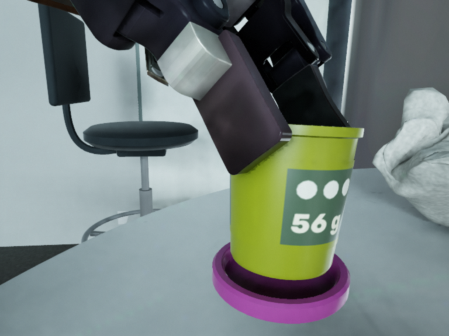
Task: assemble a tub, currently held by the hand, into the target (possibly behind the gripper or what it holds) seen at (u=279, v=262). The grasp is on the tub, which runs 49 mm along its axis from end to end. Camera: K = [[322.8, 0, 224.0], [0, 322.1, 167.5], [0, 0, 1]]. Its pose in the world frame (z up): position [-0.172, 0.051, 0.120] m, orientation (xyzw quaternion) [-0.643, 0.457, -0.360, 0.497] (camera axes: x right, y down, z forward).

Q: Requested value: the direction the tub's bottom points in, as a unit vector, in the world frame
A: [-0.11, 0.01, -0.99]

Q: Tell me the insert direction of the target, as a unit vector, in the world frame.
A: [0.00, 0.00, -1.00]

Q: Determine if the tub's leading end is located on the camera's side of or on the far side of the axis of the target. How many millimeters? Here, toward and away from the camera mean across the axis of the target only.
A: 0 mm

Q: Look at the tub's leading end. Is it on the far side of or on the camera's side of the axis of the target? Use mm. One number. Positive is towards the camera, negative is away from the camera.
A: 0

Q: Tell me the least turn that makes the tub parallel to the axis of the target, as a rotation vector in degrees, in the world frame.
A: [-1, -6, 0]

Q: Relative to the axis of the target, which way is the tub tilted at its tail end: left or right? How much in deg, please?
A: right, 1.4°

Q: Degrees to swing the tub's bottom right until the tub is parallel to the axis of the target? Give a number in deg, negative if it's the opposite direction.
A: 1.4

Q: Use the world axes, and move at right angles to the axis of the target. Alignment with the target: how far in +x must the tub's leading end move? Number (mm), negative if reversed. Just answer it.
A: 0

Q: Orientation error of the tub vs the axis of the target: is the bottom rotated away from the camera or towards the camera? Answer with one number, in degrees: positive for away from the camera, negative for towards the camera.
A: -6.1

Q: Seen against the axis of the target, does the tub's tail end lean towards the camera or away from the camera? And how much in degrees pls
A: away, 6.1°

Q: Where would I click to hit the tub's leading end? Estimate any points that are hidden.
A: (279, 256)

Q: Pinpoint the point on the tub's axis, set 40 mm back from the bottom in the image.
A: (288, 150)

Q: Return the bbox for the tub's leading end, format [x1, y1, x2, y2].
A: [230, 238, 331, 281]

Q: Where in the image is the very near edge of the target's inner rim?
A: (277, 297)

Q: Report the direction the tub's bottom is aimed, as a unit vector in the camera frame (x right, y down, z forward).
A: [-0.05, 0.99, 0.15]

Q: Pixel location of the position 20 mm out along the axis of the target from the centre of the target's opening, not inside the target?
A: (281, 212)

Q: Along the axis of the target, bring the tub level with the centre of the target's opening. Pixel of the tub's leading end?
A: (279, 261)

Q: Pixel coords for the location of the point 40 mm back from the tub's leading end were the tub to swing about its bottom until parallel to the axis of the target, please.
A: (285, 152)
